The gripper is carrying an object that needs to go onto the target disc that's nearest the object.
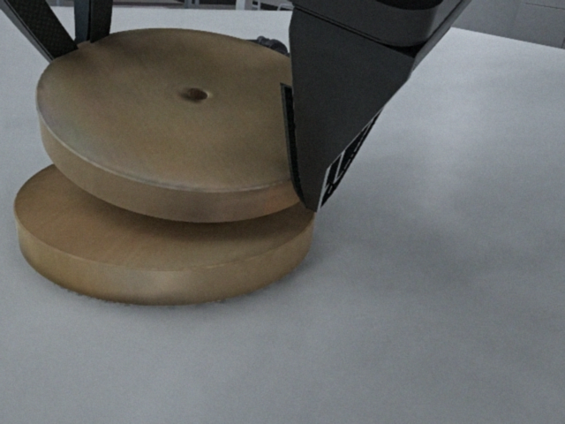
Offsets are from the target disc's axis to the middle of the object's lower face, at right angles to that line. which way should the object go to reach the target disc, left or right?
left
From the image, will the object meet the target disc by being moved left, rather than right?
Yes
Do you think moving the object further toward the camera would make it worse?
No
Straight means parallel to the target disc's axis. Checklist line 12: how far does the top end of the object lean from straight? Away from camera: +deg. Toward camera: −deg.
-16°
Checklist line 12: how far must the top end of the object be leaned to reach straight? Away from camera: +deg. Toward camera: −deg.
16°
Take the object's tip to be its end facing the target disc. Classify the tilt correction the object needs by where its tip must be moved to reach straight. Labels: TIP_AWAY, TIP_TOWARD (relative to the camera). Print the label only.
TIP_TOWARD
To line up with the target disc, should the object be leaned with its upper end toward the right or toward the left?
Its upper end should be leaned toward the left.
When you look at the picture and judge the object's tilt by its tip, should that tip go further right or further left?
The tip should go further right.
